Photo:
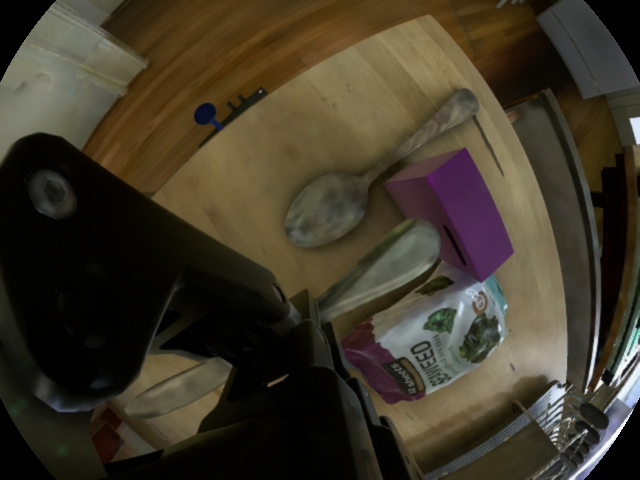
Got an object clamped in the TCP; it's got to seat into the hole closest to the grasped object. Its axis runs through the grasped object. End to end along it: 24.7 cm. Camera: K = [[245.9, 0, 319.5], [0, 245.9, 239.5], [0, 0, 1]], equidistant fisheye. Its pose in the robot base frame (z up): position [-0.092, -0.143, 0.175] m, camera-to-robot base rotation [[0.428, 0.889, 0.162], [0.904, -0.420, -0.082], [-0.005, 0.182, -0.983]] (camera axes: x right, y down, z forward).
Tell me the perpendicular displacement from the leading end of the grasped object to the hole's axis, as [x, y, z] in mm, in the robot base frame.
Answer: [15.2, 3.0, -4.8]

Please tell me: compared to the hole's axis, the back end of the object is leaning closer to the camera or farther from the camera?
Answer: Closer

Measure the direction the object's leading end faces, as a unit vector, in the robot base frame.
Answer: [-0.16, 0.98, -0.07]

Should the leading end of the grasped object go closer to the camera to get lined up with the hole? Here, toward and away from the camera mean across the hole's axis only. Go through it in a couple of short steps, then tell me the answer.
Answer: Leading end at (436, 230), hole at (455, 246)
Gap along the axis ≈ 6.4 mm
Pushed straight in, it lands at (446, 222)
Its miss has a component of 7.1 px closer to the camera
Scale that way ≈ 0.64 px/mm
Offset = 7.1 / 0.64 = 11.1 mm
Answer: No

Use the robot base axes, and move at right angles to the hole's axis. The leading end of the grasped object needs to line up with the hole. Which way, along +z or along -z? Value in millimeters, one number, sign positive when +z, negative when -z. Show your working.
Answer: Move down in the image ≈ 11.9 mm, along [0.88, 0.18, 0.43]
Move farther from the camera ≈ 11.0 mm, along [0.43, 0.08, -0.90]
z: 11.9 × 0.43 + 11.0 × -0.9 = -4.8 mm
Answer: -4.8

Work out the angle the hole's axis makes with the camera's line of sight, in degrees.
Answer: 72

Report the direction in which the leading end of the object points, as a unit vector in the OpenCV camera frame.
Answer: [0.82, -0.57, -0.03]

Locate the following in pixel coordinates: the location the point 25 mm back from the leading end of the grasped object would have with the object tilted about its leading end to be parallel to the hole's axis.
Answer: (395, 262)
